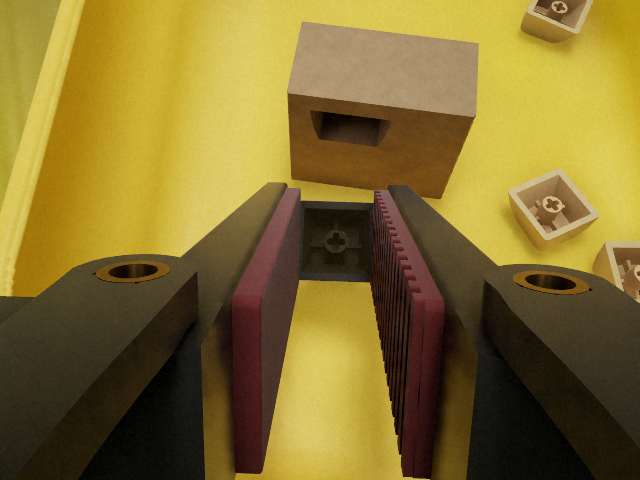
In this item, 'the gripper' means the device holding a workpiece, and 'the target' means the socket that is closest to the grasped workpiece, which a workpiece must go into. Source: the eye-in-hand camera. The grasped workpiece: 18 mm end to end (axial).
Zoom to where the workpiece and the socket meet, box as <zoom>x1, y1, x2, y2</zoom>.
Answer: <zoom>240, 20, 500, 280</zoom>
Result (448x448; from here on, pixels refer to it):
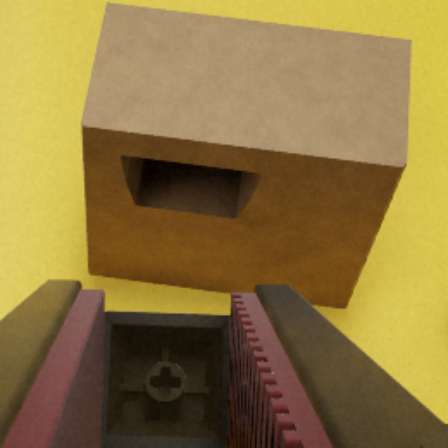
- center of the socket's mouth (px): x=188, y=189
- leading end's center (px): x=166, y=321
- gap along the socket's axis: 22 mm
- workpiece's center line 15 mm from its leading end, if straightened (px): x=151, y=423
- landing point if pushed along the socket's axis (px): x=186, y=189
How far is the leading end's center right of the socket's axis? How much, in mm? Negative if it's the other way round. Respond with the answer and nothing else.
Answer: 0
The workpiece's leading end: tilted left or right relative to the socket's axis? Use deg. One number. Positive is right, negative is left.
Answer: -7
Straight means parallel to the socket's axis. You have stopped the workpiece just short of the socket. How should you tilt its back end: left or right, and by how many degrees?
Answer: Left, 7°
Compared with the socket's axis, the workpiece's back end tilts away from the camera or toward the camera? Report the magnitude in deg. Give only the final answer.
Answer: away, 12°
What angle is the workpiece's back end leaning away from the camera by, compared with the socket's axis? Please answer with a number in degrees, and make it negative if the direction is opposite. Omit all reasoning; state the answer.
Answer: 12
